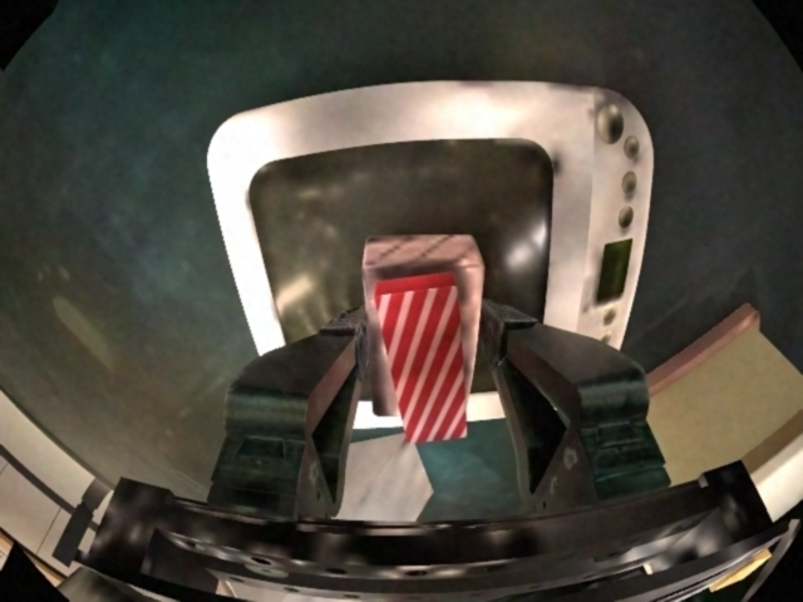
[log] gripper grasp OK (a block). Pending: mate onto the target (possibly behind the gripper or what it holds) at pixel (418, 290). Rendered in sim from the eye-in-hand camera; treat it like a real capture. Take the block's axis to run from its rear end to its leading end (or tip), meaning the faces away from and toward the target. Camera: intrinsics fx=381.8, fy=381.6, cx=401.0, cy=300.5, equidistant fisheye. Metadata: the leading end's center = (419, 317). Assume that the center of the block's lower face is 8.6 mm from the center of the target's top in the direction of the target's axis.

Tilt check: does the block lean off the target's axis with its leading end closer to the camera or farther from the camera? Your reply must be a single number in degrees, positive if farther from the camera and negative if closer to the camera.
-6
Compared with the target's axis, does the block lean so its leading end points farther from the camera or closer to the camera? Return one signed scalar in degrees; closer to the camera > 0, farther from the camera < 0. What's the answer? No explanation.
6
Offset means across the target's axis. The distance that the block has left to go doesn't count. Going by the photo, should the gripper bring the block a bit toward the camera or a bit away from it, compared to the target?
A bit toward the camera, 7.3 mm.
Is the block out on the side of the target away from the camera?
Yes
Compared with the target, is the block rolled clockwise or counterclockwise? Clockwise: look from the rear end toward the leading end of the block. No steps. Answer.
clockwise
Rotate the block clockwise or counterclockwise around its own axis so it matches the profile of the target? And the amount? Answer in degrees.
5° counterclockwise
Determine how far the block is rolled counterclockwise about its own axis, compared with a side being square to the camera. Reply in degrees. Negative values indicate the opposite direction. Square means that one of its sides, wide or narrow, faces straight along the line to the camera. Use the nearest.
-5
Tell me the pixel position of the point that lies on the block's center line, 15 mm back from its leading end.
(421, 343)
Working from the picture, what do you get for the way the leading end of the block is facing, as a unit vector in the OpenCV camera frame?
[-0.01, -0.57, 0.82]
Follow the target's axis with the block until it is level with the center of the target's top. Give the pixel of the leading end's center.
(418, 306)
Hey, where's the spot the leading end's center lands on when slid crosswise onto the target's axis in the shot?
(419, 301)
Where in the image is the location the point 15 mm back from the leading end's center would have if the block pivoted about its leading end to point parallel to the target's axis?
(421, 340)
